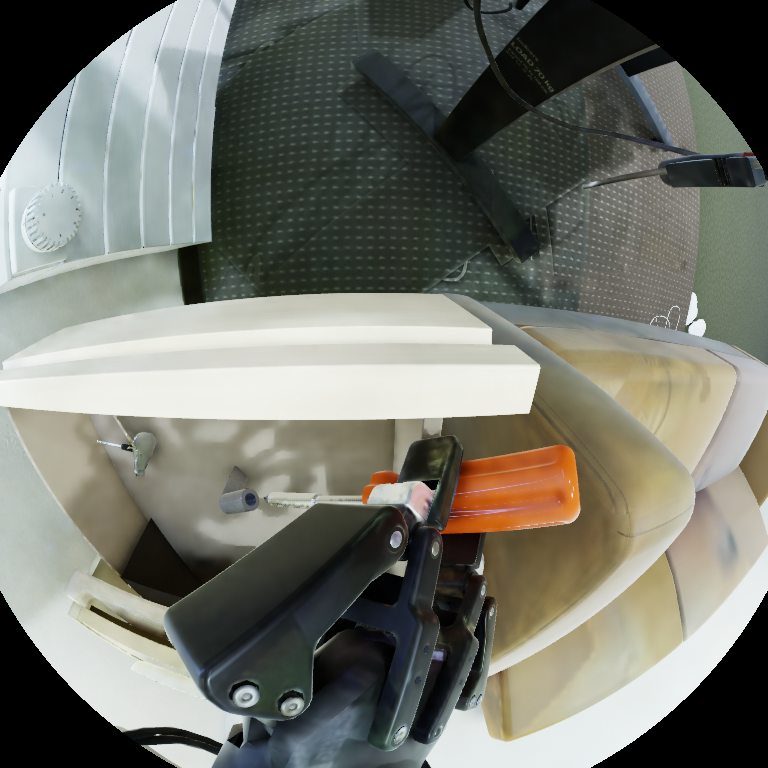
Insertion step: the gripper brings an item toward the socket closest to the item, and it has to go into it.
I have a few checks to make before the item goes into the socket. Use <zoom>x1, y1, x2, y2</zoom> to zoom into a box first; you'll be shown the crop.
<zoom>220, 440, 320, 540</zoom>
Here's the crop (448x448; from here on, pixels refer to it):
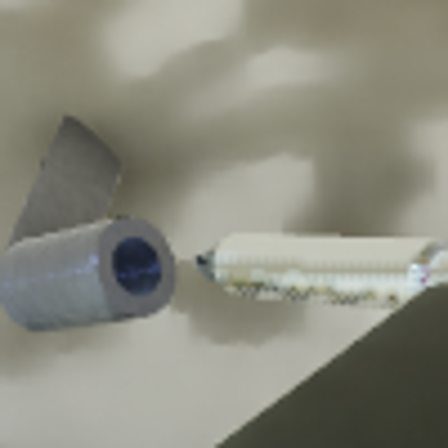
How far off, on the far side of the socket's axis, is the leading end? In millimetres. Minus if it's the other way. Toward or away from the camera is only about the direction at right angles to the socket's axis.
-1.2
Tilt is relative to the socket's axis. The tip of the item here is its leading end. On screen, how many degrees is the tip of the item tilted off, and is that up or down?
8°, up
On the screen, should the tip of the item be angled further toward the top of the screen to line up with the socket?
No
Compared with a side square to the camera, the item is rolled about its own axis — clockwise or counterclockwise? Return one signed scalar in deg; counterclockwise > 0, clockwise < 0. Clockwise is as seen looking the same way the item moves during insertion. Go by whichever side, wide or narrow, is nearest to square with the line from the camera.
+32
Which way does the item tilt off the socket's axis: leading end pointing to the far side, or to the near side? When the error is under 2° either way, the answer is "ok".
far side
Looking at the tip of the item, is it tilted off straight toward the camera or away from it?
Away
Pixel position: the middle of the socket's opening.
(137, 266)
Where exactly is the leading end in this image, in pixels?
(196, 261)
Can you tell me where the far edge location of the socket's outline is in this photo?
(159, 262)
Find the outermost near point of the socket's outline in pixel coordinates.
(113, 271)
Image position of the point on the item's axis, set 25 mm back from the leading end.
(284, 267)
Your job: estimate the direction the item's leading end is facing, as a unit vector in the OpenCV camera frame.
[-0.80, 0.24, 0.55]
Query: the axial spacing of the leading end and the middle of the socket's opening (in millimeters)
17.4
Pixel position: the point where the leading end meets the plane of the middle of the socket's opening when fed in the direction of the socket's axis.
(133, 273)
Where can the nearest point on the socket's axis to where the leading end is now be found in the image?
(200, 253)
